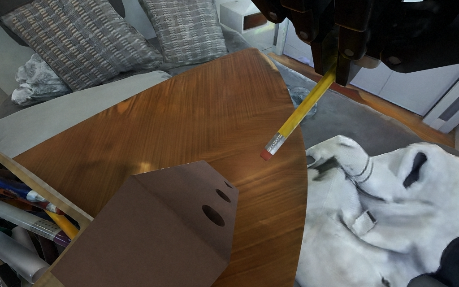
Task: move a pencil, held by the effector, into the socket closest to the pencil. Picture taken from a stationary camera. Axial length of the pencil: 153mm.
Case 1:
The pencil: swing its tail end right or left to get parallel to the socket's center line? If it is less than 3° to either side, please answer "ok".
ok
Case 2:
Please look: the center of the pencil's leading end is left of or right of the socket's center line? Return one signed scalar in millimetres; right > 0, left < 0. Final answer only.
4.2
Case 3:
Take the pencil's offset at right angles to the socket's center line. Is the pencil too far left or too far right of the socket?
right
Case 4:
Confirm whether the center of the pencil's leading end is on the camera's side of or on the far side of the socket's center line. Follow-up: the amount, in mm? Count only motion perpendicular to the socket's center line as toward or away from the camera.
Hard to tell from this view: somewhere between 1.0 mm to the camera's side and 11.0 mm to the far side. A closer look or another angle would help.
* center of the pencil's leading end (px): (262, 158)
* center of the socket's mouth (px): (223, 195)
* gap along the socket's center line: 33.6 mm
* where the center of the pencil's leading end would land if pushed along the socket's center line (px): (229, 198)
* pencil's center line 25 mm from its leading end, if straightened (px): (288, 128)
